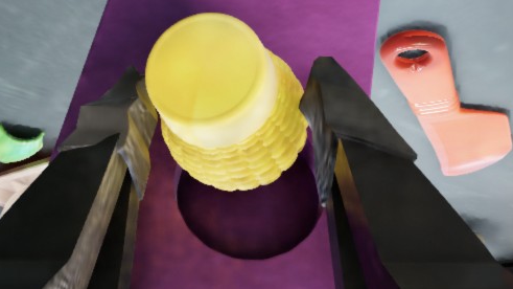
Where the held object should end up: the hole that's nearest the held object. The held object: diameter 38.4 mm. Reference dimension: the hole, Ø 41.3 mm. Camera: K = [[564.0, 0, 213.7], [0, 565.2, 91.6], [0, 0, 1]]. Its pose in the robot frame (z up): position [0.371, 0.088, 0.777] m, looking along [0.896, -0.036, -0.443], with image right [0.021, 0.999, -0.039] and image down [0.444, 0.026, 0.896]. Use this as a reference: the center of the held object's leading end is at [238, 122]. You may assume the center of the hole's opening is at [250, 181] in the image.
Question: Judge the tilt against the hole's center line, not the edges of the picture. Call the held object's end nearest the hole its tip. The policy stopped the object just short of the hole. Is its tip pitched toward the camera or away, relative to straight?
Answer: Its tip is pitched away from the camera.

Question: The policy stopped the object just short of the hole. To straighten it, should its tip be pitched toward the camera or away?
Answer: Its tip should be pitched toward the camera.

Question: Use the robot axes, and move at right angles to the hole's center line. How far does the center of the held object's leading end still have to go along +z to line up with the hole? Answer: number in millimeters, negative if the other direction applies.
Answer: +14.7

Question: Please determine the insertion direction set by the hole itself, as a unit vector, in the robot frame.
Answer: [1.00, -0.02, 0.00]

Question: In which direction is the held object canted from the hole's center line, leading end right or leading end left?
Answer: right

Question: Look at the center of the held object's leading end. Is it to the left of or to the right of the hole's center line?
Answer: left

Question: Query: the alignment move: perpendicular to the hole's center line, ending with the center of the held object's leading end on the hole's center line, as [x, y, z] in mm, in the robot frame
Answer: [0.1, 3.6, 14.7]

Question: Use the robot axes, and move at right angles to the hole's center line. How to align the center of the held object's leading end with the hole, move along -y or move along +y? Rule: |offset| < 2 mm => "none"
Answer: +y

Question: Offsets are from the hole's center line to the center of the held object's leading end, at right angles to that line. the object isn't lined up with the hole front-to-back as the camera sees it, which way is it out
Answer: back, away from the camera

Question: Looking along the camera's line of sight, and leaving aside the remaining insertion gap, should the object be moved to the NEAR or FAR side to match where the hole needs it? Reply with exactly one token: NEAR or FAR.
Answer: NEAR
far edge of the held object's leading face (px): [246, 57]
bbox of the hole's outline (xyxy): [173, 111, 325, 259]
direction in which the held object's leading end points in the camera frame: [0.23, 0.34, 0.91]
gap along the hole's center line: 6.1 mm
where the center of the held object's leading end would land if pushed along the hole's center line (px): [238, 130]
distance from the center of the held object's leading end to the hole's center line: 15.1 mm
